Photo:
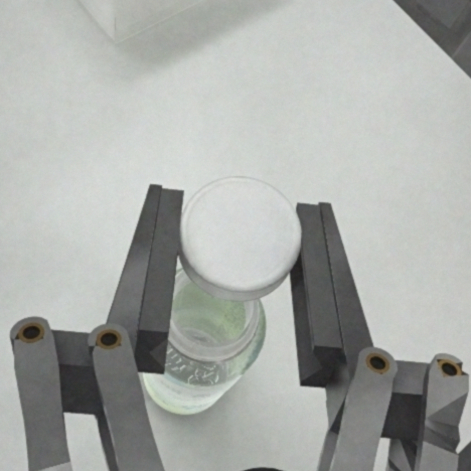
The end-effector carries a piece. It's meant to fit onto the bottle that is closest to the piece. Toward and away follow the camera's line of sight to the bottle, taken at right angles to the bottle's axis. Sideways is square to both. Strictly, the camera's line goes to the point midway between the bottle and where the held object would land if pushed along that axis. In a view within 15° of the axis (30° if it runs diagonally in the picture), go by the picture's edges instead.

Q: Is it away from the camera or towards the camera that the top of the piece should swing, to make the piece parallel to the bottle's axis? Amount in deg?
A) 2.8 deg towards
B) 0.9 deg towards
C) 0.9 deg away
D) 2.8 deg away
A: D
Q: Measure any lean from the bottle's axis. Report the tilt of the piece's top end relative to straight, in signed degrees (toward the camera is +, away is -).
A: +2.8°
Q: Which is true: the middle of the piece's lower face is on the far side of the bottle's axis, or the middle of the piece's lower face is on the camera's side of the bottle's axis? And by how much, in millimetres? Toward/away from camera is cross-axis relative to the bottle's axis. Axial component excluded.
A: 12.7 mm to the far side
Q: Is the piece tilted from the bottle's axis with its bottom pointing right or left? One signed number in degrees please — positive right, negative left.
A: 0.8
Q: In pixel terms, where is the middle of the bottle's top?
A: (213, 302)
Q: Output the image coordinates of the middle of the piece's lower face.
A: (236, 243)
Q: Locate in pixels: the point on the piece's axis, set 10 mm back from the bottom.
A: (240, 233)
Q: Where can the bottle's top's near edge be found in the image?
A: (196, 344)
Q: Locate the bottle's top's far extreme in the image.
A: (229, 262)
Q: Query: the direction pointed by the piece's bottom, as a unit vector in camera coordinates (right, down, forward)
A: [-0.09, 0.33, 0.94]
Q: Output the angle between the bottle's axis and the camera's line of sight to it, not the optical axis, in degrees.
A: 16.3
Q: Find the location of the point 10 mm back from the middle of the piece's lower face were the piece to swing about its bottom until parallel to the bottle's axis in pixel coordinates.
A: (241, 232)
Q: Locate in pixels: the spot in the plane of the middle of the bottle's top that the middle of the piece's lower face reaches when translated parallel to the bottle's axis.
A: (224, 273)
